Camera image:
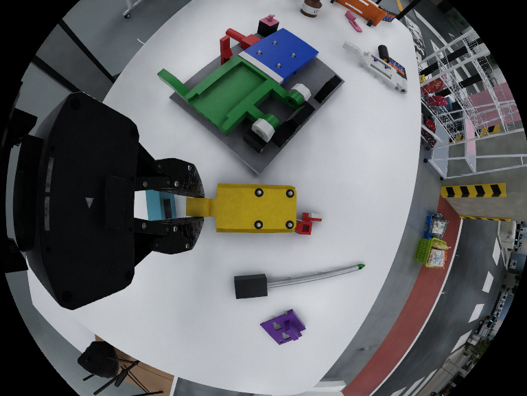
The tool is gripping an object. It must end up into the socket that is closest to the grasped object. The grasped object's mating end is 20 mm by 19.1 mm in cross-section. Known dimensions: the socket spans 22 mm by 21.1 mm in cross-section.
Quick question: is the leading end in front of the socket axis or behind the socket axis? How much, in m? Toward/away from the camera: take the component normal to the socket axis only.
Hard to tell from this view: somewhere between 0.0060 m in front and 0.0080 m behind. A closer look or another angle would help.

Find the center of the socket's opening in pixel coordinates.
x=167, y=208

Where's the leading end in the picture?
x=188, y=207

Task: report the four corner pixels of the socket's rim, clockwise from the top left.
x=163, y=199, x=169, y=199, x=171, y=217, x=165, y=219

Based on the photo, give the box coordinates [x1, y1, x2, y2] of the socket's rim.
[163, 199, 171, 219]

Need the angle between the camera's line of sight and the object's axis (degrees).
74

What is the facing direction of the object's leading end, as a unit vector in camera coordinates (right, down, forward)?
[-0.99, -0.02, -0.12]

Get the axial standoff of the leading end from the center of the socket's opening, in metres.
0.0267

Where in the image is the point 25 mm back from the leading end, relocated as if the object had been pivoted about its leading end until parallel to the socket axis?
x=209, y=204

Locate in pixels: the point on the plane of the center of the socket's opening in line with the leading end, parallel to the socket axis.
x=166, y=209
